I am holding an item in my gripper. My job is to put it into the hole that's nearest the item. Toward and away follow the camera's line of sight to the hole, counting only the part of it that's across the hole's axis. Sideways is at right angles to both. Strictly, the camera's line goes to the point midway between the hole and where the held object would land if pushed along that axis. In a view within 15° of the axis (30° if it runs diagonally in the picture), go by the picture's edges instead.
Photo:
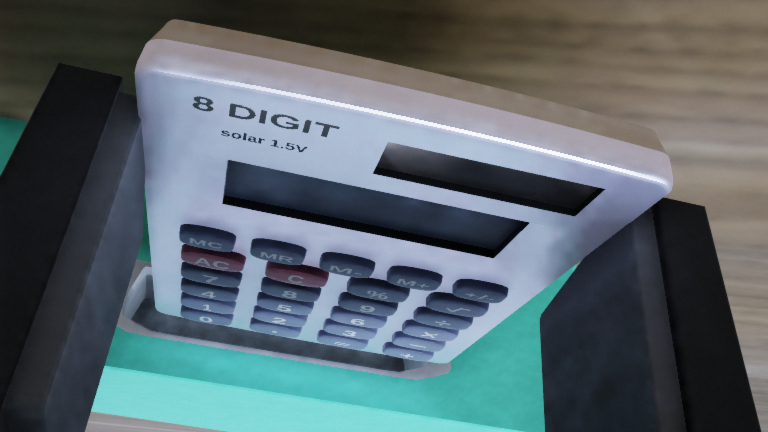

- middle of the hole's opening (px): (282, 321)
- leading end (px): (306, 325)
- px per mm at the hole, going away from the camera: 5.0
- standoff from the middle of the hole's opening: 4 mm
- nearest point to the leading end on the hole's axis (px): (285, 314)
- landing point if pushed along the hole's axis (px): (302, 332)
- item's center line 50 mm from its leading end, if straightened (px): (365, 214)
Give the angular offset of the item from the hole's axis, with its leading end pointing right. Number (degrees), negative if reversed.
0
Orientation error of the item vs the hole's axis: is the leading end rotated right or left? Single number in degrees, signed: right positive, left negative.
0
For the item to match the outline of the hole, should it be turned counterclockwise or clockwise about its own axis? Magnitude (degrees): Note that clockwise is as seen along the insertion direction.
counterclockwise, 1 degree
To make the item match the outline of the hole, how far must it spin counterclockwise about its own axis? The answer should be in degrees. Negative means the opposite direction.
1
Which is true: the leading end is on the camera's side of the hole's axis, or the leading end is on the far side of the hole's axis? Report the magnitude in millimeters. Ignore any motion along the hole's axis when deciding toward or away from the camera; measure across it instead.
0 mm
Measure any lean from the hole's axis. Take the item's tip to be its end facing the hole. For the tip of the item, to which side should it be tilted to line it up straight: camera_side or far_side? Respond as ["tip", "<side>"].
["tip", "camera_side"]
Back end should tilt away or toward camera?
away
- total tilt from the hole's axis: 3 degrees
